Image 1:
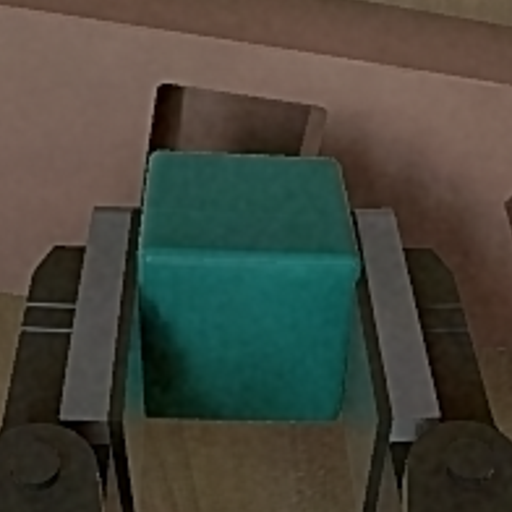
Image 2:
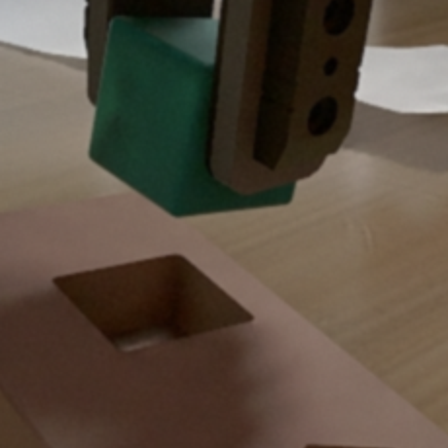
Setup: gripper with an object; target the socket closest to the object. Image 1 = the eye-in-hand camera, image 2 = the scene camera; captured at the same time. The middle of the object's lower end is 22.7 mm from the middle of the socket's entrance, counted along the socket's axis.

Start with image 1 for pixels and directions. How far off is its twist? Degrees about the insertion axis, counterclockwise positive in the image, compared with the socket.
+6
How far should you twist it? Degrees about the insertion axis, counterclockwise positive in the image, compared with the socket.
-6
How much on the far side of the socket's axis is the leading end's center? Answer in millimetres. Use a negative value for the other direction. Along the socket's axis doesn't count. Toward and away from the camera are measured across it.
-4.6
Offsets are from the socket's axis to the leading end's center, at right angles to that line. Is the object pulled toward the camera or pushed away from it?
pulled
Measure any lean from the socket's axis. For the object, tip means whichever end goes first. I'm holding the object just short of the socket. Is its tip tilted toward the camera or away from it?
Away from the camera.
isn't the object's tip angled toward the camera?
no
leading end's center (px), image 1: (240, 233)
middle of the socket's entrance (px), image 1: (229, 166)
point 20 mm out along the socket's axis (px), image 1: (228, 245)
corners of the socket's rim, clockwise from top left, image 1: (157, 81), (329, 107), (295, 241), (138, 220)
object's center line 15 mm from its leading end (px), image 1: (242, 295)
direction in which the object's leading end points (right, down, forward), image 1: [-0.13, -0.43, 0.89]
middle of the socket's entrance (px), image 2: (152, 298)
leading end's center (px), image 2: (189, 183)
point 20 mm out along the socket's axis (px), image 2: (161, 199)
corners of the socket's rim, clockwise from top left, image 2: (48, 278), (179, 252), (257, 319), (120, 352)
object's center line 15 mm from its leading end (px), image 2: (206, 101)
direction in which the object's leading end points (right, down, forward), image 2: [-0.21, 0.88, 0.42]
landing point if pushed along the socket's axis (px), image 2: (177, 296)
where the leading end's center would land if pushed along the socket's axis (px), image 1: (240, 143)
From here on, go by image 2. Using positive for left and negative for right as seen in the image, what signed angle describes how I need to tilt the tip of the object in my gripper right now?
-6°
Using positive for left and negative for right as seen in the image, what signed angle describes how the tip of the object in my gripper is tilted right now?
6°
